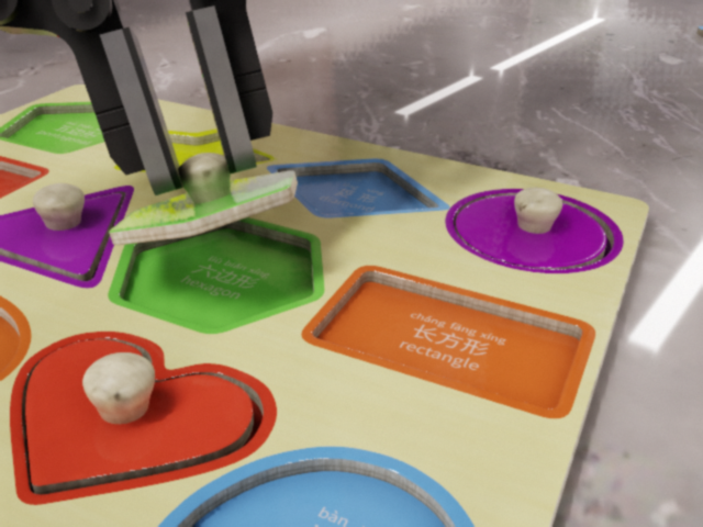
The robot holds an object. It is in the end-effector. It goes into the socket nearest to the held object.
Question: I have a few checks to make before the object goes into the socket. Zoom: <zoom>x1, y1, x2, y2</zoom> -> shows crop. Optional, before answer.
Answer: <zoom>0, 30, 400, 430</zoom>
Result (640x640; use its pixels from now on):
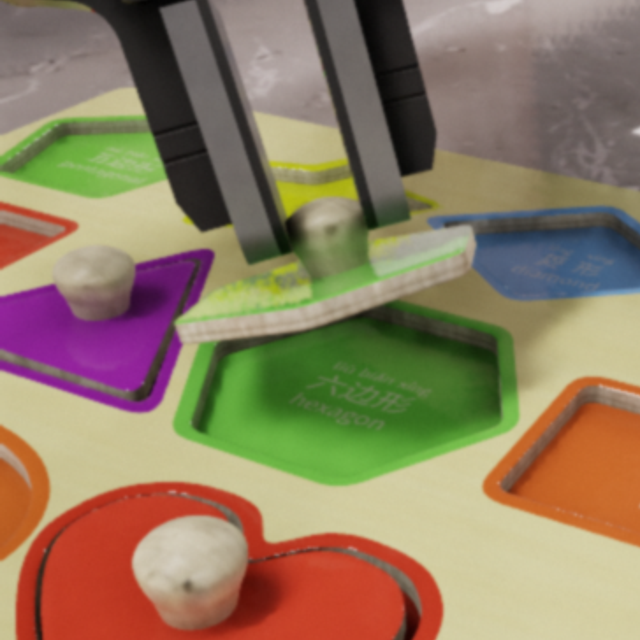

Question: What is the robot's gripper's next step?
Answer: Tilt the object's top 12.4° right and 18.1° toward the camera, pivoting on its leading end. Move the object 1.6 mm right and 3.3 mm toward the camera. Then push it straight in.
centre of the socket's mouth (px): (353, 377)
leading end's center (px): (337, 292)
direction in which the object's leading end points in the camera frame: [0.24, 0.93, 0.27]
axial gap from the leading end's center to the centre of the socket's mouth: 13.8 mm
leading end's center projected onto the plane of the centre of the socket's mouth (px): (342, 367)
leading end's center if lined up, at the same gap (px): (348, 301)
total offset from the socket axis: 3.7 mm
